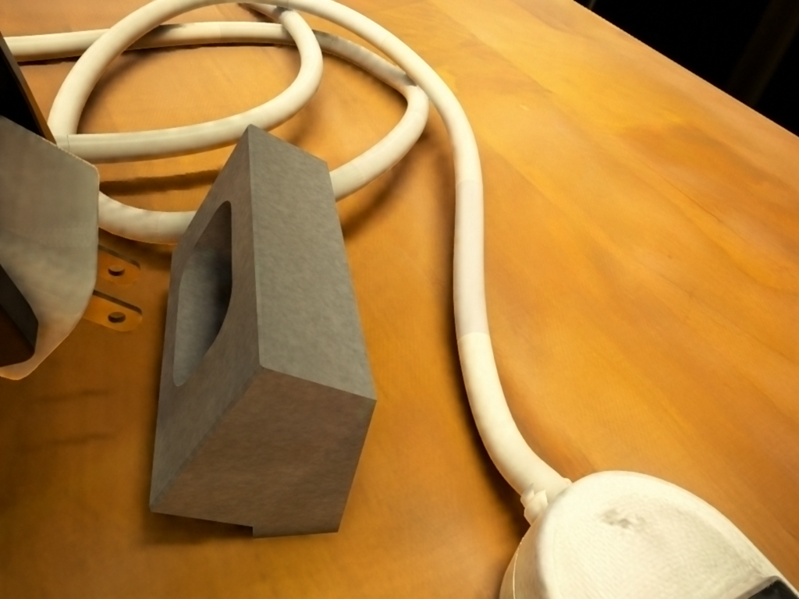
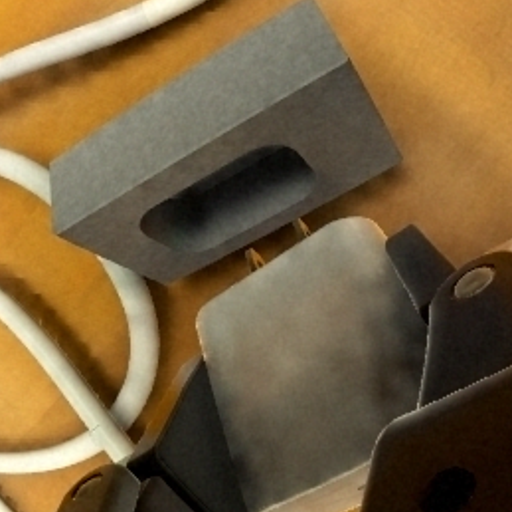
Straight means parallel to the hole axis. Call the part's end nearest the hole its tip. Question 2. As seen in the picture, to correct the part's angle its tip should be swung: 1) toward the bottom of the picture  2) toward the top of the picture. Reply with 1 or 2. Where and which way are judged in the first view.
2

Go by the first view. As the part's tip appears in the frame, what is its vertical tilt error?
Tip tilted down

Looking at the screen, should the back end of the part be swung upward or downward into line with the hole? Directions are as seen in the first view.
downward

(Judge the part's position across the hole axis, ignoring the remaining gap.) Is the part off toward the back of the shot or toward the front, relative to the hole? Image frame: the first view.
Toward the front

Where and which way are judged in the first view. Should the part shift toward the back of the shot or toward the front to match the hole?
Toward the back

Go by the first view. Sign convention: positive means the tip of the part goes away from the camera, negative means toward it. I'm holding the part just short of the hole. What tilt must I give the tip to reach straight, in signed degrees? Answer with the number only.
-14

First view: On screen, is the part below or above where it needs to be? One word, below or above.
below
